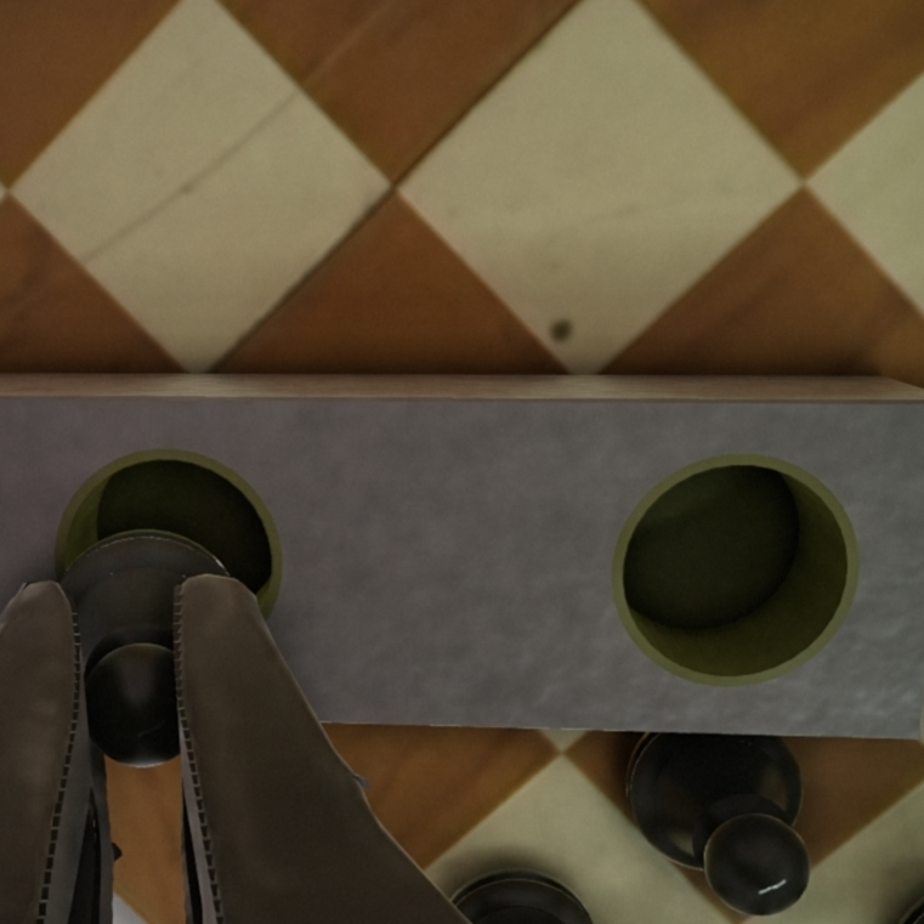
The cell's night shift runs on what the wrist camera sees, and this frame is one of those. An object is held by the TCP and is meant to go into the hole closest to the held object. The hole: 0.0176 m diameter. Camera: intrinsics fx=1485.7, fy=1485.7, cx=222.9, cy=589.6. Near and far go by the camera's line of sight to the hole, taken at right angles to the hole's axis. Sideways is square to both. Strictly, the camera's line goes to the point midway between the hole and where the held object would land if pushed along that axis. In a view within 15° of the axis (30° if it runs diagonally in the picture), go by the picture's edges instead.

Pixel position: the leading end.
(146, 621)
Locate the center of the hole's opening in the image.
(167, 563)
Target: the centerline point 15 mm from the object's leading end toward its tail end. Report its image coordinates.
(143, 682)
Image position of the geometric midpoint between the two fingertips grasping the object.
(140, 637)
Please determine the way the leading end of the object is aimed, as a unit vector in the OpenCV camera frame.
[-0.03, -0.27, 0.96]
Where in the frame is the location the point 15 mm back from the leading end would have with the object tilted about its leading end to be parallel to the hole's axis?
(114, 675)
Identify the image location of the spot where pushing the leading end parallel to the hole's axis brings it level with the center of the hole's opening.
(155, 606)
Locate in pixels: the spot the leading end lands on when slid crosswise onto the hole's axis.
(158, 576)
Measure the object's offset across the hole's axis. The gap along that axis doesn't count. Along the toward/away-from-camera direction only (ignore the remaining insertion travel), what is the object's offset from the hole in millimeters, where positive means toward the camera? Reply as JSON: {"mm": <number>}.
{"mm": -3.8}
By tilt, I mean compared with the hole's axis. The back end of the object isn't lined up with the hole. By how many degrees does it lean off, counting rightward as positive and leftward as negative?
+8°
